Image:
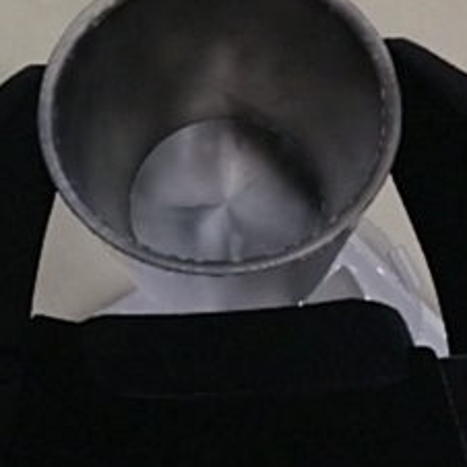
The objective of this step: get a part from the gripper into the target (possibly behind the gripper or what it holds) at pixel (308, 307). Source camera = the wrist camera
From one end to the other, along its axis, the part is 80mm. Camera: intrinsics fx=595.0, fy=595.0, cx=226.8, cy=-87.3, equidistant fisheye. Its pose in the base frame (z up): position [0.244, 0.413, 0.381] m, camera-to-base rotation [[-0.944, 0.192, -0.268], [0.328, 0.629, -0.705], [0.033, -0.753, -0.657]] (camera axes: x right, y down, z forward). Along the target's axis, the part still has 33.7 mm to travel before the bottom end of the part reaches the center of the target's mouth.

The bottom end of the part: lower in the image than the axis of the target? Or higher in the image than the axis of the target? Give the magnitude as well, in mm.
23 mm higher

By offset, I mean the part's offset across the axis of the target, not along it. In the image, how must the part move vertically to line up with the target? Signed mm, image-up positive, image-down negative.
-23 mm

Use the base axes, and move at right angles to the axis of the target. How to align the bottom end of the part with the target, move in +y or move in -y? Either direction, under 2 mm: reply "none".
+y

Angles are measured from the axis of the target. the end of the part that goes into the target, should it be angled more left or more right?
left

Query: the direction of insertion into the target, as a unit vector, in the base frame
[0.00, 0.00, -1.00]

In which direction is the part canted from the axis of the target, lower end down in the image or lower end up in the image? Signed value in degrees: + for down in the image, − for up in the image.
-3

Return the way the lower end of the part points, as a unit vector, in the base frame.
[-0.07, -0.03, -1.00]

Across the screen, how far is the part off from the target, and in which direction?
28 mm to the left
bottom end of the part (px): [227, 216]
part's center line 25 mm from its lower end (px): [225, 189]
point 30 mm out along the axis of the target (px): [323, 289]
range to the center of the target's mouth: 21.5 cm
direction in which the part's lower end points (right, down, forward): [0.02, 0.72, 0.69]
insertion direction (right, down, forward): [-0.03, 0.75, 0.66]
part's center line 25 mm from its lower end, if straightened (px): [230, 186]
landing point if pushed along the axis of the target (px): [224, 247]
